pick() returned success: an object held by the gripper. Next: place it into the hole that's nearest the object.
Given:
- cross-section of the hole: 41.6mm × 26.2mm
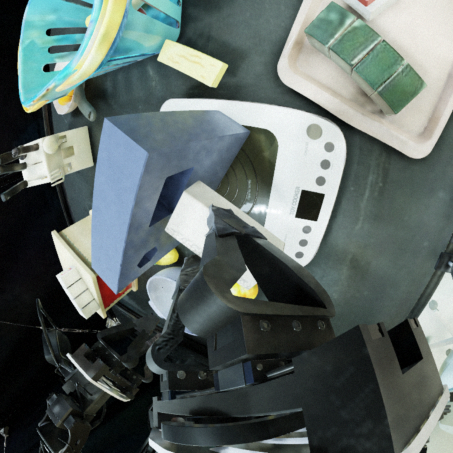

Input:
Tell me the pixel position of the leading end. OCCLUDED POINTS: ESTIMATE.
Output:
[180, 205]

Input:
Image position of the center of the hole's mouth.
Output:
[170, 197]

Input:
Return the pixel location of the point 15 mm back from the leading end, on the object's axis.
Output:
[198, 218]

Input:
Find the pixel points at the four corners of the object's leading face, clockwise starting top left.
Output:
[183, 190], [199, 179], [179, 216], [163, 230]

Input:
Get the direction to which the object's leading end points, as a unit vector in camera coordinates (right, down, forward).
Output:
[-0.81, -0.59, -0.02]

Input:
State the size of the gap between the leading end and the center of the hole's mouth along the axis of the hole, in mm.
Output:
5.2

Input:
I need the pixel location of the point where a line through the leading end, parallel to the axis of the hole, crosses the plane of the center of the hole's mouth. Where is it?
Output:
[175, 200]

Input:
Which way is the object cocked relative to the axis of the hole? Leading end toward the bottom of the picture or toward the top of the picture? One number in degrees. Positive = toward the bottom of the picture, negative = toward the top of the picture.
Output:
4

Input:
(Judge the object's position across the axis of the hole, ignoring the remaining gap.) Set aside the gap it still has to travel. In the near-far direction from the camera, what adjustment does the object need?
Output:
Move it nearer the camera.

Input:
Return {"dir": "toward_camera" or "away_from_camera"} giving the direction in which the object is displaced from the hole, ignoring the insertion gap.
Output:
{"dir": "away_from_camera"}

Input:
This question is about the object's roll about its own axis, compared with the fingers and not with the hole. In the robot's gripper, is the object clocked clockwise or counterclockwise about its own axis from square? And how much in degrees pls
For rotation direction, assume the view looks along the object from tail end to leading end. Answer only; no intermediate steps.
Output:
1 degree counterclockwise

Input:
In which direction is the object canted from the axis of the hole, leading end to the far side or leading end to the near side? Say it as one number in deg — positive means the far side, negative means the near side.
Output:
-7
